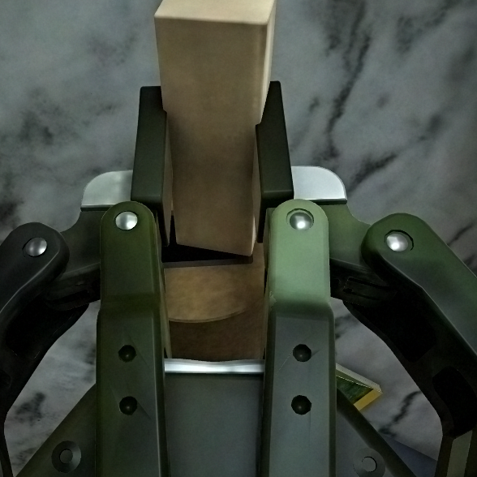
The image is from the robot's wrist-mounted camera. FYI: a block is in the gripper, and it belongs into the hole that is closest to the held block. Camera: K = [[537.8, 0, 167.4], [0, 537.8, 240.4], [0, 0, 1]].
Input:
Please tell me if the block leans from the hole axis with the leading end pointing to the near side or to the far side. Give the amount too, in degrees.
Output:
0°
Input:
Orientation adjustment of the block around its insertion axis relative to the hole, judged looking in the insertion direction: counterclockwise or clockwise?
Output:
counterclockwise
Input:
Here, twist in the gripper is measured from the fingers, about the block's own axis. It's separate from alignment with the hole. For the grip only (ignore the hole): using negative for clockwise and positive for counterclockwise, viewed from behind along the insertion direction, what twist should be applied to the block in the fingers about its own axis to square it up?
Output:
13°
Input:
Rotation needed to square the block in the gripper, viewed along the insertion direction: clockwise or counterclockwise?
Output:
Counterclockwise
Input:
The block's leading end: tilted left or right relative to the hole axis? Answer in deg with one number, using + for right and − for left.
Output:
0
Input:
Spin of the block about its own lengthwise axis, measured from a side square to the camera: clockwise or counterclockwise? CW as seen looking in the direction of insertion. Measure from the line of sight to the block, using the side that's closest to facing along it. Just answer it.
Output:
Clockwise
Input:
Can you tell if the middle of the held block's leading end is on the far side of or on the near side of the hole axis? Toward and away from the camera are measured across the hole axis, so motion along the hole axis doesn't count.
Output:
Near side
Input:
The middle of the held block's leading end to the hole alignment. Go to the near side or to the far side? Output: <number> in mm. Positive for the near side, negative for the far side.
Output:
-2
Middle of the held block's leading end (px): (218, 233)
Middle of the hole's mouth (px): (194, 236)
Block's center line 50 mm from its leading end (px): (217, 105)
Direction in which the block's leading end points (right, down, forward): [0.08, 0.64, 0.76]
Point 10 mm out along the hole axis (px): (192, 216)
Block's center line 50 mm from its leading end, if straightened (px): (216, 104)
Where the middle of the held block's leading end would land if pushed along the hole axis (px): (218, 239)
